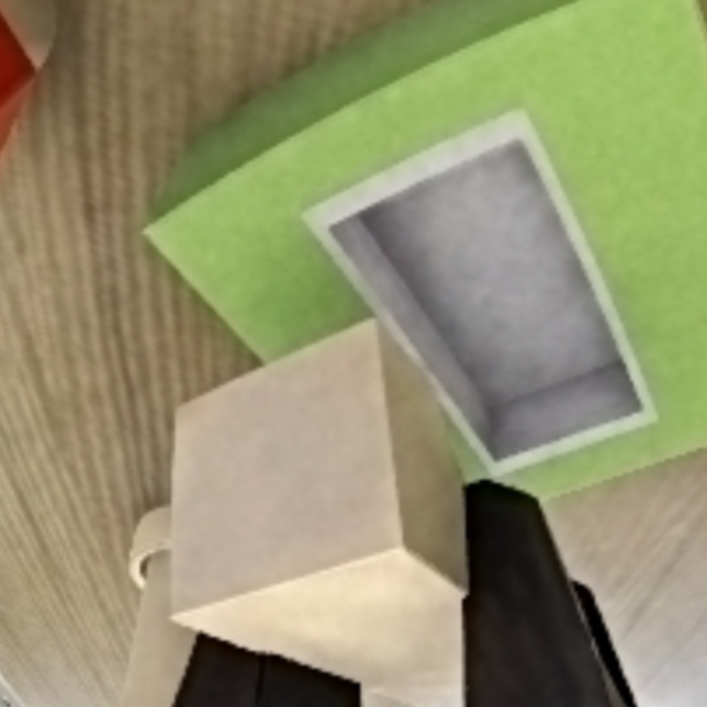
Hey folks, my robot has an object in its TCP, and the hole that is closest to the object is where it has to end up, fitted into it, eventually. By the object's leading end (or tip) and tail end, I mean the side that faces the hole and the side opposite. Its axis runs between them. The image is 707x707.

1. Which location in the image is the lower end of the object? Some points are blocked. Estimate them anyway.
[390, 470]
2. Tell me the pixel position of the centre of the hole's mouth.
[507, 326]
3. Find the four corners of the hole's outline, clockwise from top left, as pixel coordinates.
[326, 227], [520, 136], [643, 410], [495, 462]
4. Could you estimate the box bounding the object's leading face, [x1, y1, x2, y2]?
[173, 312, 544, 561]
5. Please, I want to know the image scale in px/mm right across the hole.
5.4
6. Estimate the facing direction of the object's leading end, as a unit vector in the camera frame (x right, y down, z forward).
[-0.11, -0.89, 0.44]
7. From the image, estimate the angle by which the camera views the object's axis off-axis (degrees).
60
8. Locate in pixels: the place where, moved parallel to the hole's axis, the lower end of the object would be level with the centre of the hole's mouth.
[390, 325]
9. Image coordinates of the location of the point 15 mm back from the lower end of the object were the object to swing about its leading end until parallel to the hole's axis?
[390, 553]
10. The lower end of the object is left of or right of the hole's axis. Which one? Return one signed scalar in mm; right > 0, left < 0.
-21.4
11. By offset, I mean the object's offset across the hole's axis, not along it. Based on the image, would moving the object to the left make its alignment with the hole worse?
Yes
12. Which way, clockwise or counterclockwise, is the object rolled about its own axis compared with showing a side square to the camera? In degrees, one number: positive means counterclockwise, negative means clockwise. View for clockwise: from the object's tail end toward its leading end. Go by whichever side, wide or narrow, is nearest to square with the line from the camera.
25
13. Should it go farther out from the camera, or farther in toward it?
Farther out from the camera, 2.8 mm.
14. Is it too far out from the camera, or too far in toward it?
Too far in toward the camera, 2.8 mm.
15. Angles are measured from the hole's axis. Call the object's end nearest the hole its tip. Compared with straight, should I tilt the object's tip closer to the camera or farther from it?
Farther from the camera.
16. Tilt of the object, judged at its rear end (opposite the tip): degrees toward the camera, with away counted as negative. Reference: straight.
-10°
